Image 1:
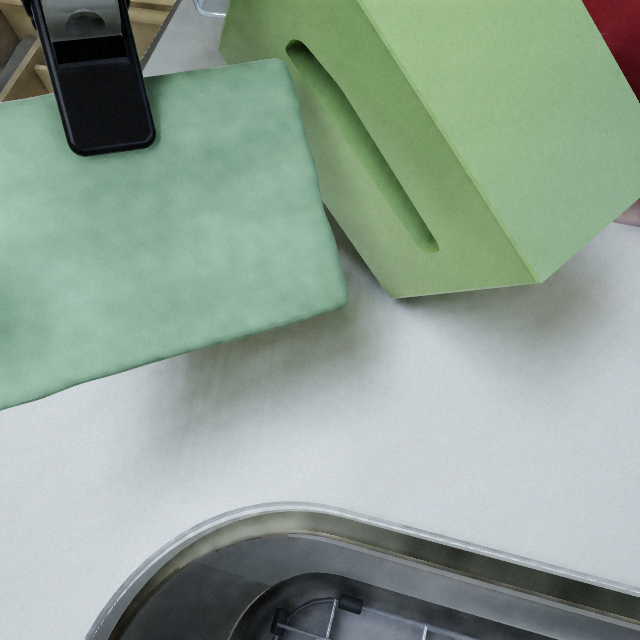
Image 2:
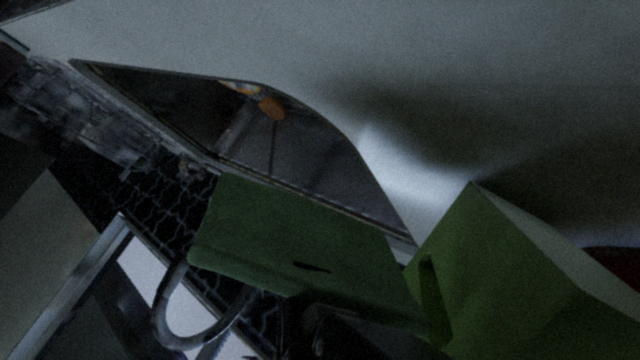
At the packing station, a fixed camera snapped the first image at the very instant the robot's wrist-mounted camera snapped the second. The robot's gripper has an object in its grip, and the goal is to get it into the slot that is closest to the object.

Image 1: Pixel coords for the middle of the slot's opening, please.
(365, 148)
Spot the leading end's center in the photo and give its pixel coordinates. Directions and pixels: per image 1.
(318, 181)
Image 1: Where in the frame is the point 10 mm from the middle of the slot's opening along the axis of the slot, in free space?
(341, 166)
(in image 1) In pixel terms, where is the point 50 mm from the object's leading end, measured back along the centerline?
(152, 219)
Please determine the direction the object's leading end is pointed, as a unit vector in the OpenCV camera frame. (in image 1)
[0.91, -0.28, 0.30]
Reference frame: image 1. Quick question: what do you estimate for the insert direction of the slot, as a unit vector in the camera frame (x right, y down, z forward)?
[0.76, -0.60, 0.23]
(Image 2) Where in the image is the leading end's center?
(398, 275)
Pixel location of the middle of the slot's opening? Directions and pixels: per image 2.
(429, 294)
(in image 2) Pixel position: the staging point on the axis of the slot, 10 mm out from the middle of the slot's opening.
(412, 284)
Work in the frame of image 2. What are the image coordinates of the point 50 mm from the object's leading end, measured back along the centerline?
(315, 247)
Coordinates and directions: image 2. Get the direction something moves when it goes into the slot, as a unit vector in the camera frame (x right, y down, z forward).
[0.86, 0.50, -0.07]
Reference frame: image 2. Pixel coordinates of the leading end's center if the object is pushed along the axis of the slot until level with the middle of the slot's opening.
(429, 294)
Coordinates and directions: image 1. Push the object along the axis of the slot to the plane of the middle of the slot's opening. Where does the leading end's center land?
(364, 148)
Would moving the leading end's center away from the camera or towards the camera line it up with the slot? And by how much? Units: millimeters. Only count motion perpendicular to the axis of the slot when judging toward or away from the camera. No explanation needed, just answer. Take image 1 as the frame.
Towards, 0.3 mm
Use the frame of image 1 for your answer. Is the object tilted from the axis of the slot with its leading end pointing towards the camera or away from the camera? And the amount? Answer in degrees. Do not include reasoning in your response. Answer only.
Away, 1°
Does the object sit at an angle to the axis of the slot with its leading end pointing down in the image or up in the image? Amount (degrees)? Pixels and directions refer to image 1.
Down, 21°
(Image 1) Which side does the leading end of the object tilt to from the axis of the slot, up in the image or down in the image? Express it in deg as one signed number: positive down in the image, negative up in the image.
21
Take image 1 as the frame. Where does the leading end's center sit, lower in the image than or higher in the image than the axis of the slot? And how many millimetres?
Higher, 0.3 mm
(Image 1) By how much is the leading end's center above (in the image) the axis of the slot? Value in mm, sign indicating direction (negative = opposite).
0.3
